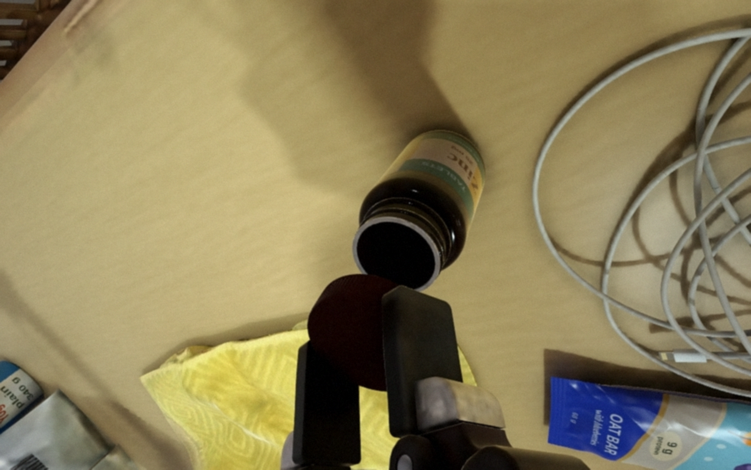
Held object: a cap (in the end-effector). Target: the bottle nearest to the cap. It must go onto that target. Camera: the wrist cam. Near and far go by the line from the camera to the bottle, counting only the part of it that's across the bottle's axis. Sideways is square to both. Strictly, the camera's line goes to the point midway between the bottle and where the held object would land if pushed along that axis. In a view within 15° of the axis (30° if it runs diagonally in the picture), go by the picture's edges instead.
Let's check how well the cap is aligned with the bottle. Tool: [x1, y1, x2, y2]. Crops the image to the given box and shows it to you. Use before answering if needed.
[230, 200, 490, 460]
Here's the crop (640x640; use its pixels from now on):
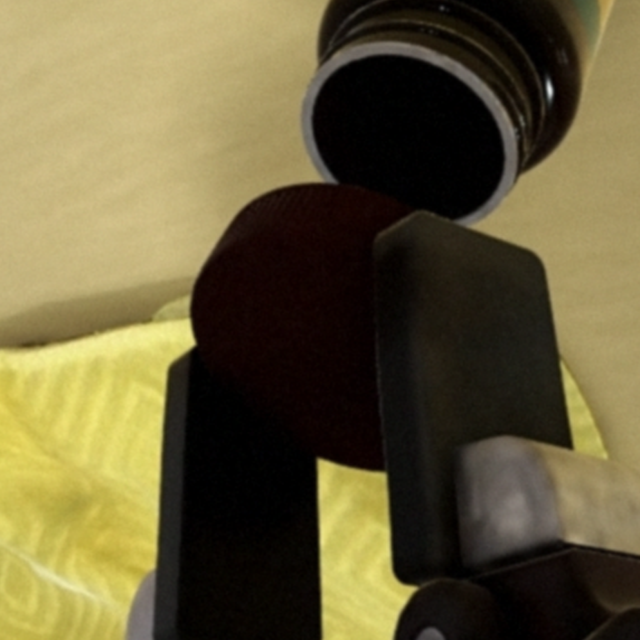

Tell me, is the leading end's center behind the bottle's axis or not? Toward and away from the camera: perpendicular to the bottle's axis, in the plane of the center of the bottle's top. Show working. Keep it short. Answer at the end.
Leading end at (359, 306), bottle at (404, 143)
Gap along the axis ≈ 29.8 mm
Pushed straight on, it lands at (423, 177)
Its miss has a component of 21.2 px away from the viewer
Scale that way ≈ 4.95 px/mm
Offset = 21.2 / 4.95 = 4.3 mm
Answer: Yes

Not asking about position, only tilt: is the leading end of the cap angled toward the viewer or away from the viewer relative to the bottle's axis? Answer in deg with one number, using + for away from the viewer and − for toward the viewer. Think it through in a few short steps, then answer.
If it were straight, the cap would be seen about 48° from end-on
It's seen about 49° from end-on
Its rear end leans 49 - 48 = 1° away from the viewer, so its leading end points toward the viewer
Answer: -1
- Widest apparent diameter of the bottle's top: 228 px
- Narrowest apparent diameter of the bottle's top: 177 px
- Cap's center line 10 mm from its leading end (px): (331, 360)
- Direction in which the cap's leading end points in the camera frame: [0.35, -0.52, 0.78]
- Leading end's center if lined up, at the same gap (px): (335, 268)
